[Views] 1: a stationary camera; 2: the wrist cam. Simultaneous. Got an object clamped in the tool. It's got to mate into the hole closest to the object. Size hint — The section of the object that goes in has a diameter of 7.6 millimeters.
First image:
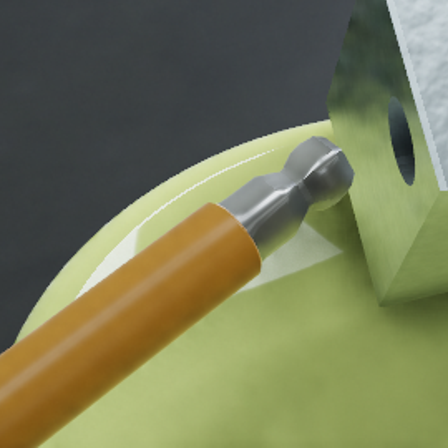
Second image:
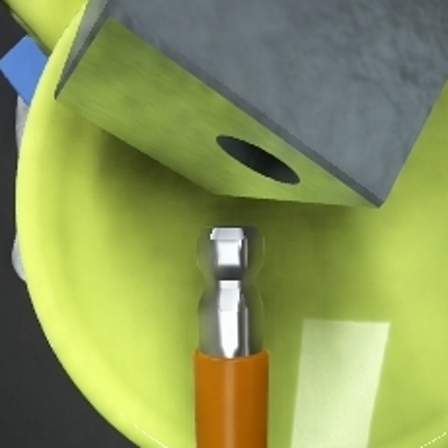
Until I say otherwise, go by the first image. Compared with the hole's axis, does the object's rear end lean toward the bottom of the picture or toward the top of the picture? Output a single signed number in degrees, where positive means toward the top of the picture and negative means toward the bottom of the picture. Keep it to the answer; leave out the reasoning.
-24
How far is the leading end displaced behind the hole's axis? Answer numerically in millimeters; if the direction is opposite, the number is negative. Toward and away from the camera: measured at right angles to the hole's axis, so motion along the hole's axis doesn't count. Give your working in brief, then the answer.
The first image: leading end at [337, 158], hole at [401, 141]
The second image: leading end at [229, 225], hole at [258, 161]
Let g be the gap along the axis, d the offset away from the first image's camera, and s the offset downward in the first image
s ≈ 0.4 mm
In the first image it looks 5.9 mm out along the axis: 0.97 g + 0.23 d = 5.9
In the second image it looks 0.1 mm across the axis (right is positive): -0.65 d + 0.76 s = 0.1
Solving: g = 6.0 mm, d = 0.3 mm
=> 0.3
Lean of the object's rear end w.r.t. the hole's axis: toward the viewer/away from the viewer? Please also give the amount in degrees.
Toward, 13 deg
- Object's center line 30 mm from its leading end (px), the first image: [52, 374]
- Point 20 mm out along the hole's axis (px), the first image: [178, 187]
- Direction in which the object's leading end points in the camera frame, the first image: [0.69, -0.51, 0.51]
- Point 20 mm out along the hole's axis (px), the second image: [166, 363]
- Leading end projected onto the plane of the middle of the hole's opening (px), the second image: [258, 162]
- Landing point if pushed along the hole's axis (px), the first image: [401, 145]
